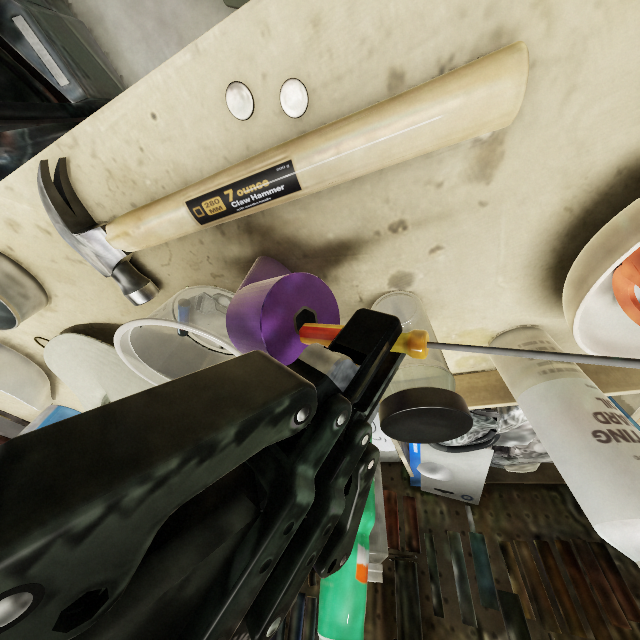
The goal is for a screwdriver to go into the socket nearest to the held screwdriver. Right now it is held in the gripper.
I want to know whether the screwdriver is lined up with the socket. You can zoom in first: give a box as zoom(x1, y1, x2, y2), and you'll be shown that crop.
zoom(250, 270, 350, 370)
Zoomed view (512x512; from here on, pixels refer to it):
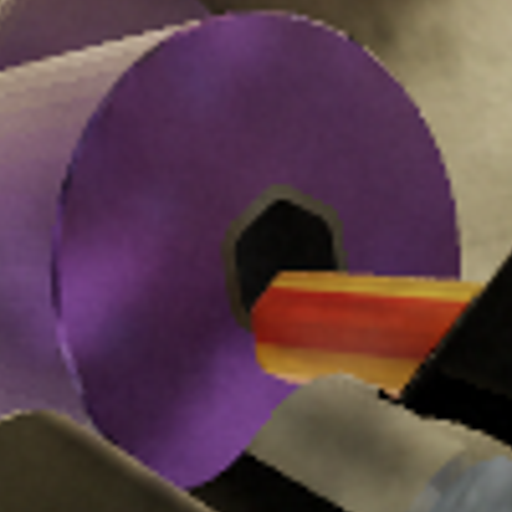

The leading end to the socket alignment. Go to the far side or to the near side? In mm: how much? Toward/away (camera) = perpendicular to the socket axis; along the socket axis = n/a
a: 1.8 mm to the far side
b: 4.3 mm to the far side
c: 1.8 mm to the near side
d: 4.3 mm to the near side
a

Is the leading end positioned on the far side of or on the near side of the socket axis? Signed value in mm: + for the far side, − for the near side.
-1.8

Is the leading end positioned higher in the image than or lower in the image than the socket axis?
Lower

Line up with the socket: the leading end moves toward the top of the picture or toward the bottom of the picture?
Up

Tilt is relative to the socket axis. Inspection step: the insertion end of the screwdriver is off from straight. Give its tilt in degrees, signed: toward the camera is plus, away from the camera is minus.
14°

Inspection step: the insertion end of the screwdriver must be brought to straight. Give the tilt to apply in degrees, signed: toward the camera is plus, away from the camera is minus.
-14°
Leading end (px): x=281, y=326
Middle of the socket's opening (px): x=288, y=265
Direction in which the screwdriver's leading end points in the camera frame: [-0.81, -0.04, 0.58]
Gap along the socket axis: 1.8 mm
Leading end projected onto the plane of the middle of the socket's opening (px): x=270, y=325
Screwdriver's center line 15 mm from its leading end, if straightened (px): x=376, y=335
